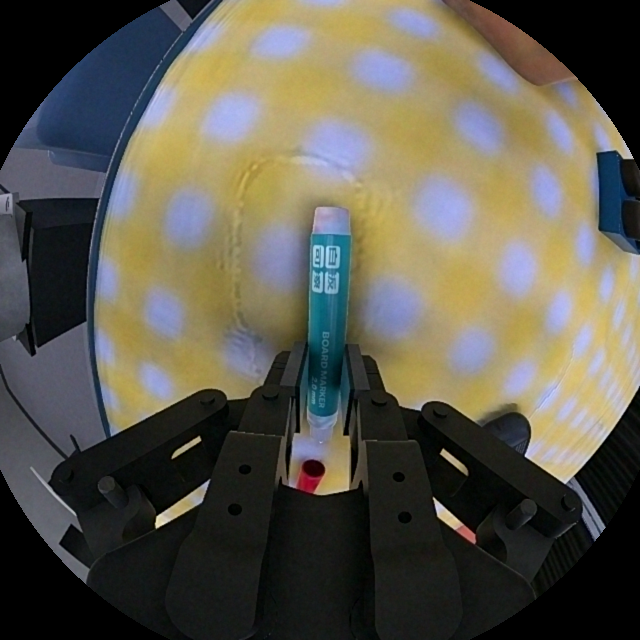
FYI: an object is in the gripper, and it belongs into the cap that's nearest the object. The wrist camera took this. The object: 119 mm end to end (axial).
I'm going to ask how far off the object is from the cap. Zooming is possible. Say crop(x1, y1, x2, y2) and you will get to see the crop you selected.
crop(260, 350, 420, 510)
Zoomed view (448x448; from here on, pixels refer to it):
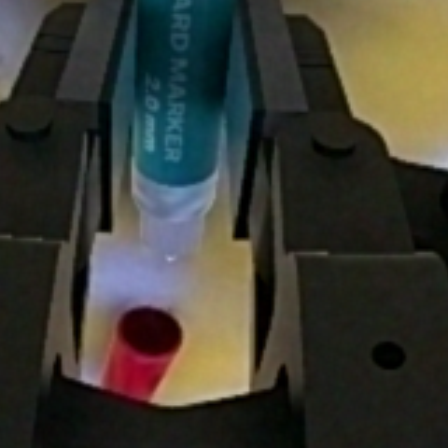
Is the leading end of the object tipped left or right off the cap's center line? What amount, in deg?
10 degrees right
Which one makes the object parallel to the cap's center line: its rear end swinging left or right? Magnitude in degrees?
10 degrees right
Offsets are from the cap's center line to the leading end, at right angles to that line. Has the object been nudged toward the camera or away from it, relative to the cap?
Toward it
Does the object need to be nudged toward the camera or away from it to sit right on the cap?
Away from it
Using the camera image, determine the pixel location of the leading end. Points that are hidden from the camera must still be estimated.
(169, 257)
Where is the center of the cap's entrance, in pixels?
(150, 331)
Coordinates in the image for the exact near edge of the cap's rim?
(142, 352)
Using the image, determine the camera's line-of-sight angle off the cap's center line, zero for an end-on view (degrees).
36
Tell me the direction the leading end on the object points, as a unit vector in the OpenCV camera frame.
[-0.04, 0.94, 0.34]
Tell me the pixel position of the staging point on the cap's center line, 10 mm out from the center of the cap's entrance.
(159, 308)
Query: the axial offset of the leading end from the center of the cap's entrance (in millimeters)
31.6
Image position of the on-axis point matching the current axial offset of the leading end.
(181, 250)
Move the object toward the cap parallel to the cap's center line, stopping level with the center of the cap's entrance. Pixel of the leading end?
(139, 338)
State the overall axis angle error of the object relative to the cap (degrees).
11
